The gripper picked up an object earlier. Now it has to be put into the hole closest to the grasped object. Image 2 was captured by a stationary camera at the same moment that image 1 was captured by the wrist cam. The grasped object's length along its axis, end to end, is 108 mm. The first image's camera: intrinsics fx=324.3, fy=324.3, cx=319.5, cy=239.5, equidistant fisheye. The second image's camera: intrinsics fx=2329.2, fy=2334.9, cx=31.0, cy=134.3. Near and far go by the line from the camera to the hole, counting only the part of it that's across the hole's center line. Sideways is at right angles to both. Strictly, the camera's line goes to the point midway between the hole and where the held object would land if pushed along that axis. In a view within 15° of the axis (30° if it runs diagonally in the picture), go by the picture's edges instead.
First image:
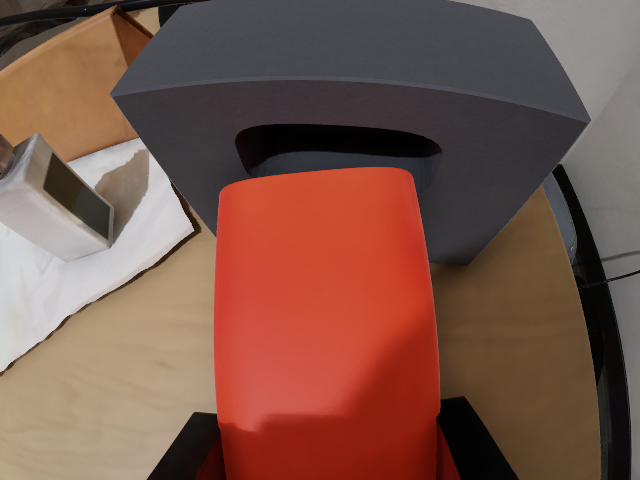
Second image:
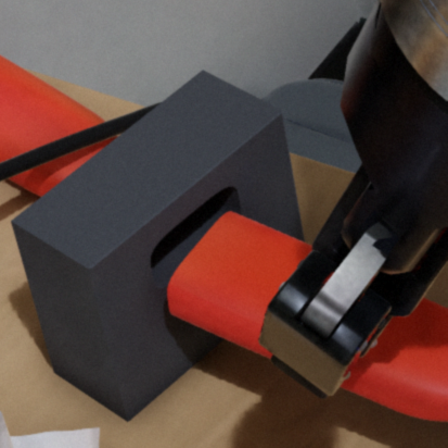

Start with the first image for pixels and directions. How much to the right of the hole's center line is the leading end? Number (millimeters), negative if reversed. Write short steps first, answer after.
Leading end at [316, 194], hole at [336, 162]
Gap along the axis ≈ 4.7 mm
Pushed straight in, it lands at [319, 177]
Its miss has a component of 15.2 px to the left
Scale that way ≈ 4.67 px/mm
Offset = 15.2 / 4.67 = 3.3 mm
=> -3.3
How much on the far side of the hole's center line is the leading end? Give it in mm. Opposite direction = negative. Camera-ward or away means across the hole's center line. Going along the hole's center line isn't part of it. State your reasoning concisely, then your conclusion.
The first image: leading end at [316, 194], hole at [336, 162]
The second image: leading end at [200, 262], hole at [196, 237]
Let g be the gap along the axis, d the offset away from the first image's camera, and s the offset to the right in the first image
s ≈ -3.2 mm
In the first image it looks 7.4 mm out along the axis: 0.79 g + 0.61 d + 0.02 s = 7.4
In the second image it looks 6.5 mm across the axis (down is positive): 0.64 d - 0.77 s = 6.5
Solving: g = 4.6 mm, d = 6.3 mm
=> 6.3
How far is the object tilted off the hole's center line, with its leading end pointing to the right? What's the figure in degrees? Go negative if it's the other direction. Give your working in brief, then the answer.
Leading end at [316, 194]
50 mm back along its center line: [331, 441]
If it were straight, that would be at [281, 442]
The difference has a component of 50.7 px to the right
At about 5.55 px/mm, that's 50.7 / 5.55 = 9.1 mm
Its tail end leans asin(9.1 / 50) = 10° that way, so its leading end points to the left
=> -10
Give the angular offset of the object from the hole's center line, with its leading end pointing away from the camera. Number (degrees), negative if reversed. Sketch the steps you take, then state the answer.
If it were straight, the object would be seen about 58° from end-on
It's seen about 62° from end-on
Its tail end leans 62 - 58 = 4° further from the camera, so its leading end points nearer to the camera
=> -4
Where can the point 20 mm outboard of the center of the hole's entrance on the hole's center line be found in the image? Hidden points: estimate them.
[325, 252]
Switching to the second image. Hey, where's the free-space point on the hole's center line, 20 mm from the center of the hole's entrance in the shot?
[239, 262]
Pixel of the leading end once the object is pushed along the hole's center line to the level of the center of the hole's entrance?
[190, 256]
